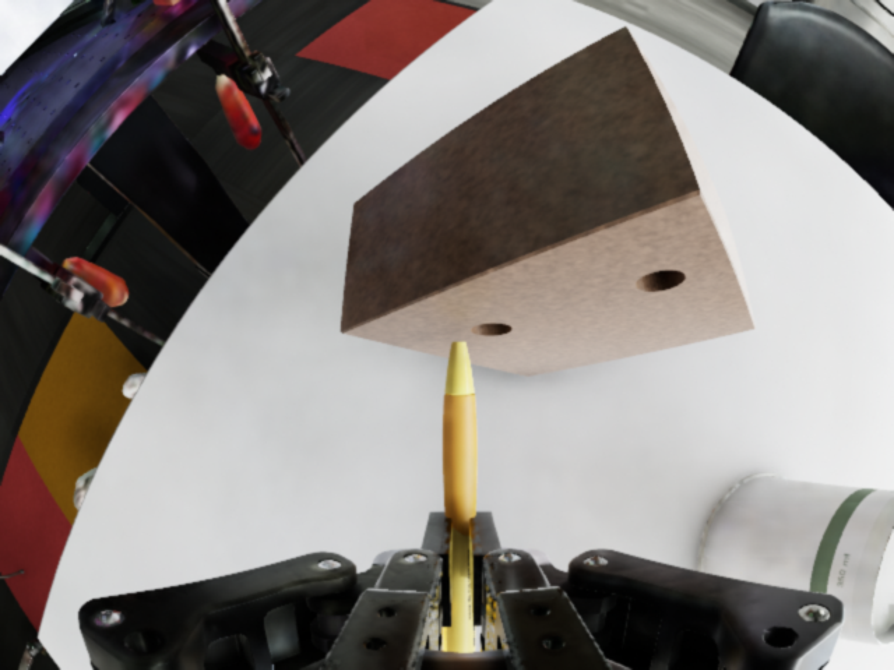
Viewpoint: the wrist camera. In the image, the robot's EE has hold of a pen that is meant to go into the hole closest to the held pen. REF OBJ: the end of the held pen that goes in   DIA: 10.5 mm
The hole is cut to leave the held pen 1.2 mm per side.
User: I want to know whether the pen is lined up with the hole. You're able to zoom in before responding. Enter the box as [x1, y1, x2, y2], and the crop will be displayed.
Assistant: [370, 300, 560, 490]
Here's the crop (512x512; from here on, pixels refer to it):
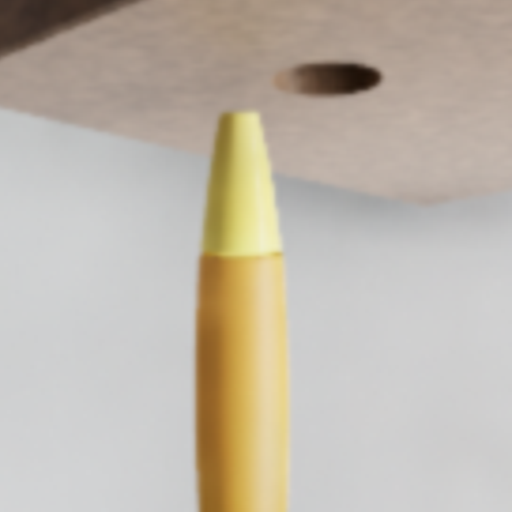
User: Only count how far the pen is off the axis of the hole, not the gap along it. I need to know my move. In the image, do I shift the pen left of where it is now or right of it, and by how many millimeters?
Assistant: Right of it, 10.0 mm
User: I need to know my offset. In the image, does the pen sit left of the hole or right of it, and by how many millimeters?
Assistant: Left of it, 10.0 mm
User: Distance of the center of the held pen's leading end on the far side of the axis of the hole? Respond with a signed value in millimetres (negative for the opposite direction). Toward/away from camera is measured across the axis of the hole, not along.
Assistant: -4.6
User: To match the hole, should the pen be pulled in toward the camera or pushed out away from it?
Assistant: Pushed out
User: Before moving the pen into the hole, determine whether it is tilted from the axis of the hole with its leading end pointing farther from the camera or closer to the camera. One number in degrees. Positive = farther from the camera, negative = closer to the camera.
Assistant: -14
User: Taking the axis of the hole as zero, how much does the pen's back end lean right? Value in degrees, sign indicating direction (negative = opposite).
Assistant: 0
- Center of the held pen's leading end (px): [239, 112]
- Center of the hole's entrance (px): [326, 80]
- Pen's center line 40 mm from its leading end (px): [242, 465]
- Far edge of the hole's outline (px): [325, 96]
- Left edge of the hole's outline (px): [270, 81]
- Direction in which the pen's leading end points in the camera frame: [-0.01, -1.00, 0.05]
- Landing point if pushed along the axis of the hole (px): [238, 69]
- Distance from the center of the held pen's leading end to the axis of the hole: 11.0 mm
